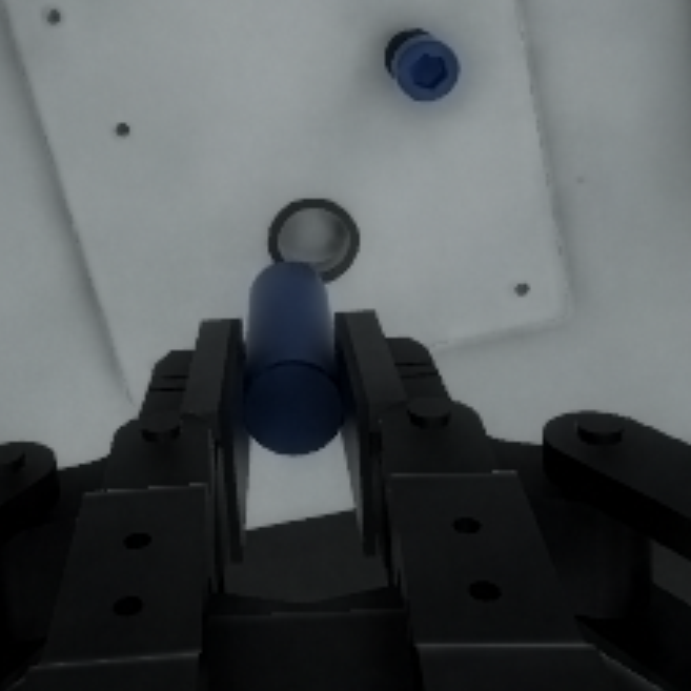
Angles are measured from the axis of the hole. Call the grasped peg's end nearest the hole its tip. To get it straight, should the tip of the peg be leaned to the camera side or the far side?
Lean it 4° to the camera side.
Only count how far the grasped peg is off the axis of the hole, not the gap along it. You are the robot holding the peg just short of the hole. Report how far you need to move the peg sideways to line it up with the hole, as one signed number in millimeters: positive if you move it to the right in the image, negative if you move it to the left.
+7 mm
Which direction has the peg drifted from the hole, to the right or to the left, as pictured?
It has drifted to the left.
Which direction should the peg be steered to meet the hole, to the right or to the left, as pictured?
It should be steered to the right.
